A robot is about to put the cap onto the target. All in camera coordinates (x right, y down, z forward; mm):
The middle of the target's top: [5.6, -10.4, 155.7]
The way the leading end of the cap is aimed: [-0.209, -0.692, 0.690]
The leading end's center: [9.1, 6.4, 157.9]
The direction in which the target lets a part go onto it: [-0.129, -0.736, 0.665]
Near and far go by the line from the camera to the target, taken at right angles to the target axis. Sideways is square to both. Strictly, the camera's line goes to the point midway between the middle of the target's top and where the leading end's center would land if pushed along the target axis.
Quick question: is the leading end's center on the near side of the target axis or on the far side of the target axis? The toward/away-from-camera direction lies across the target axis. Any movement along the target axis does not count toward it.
Far side

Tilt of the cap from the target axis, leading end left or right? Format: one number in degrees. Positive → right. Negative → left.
-5

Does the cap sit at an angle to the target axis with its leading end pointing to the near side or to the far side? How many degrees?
Far side, 2 degrees
